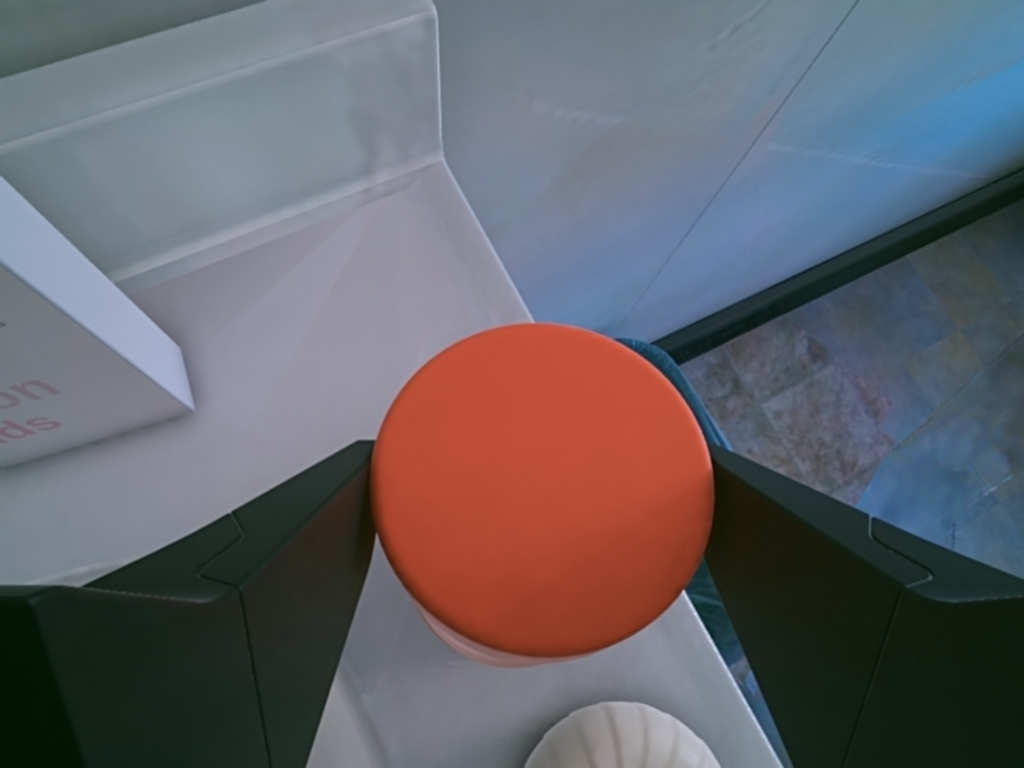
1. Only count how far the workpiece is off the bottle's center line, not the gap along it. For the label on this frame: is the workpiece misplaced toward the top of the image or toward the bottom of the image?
Top
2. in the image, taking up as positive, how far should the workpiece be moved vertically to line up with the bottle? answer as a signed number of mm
-10 mm
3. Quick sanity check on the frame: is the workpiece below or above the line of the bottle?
Above
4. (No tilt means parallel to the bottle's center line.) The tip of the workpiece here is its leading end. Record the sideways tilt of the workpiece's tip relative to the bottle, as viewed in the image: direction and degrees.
Right, 3.8°
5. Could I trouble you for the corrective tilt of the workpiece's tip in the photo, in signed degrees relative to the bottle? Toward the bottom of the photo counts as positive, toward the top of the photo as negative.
-10.0°
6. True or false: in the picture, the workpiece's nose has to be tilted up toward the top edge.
True
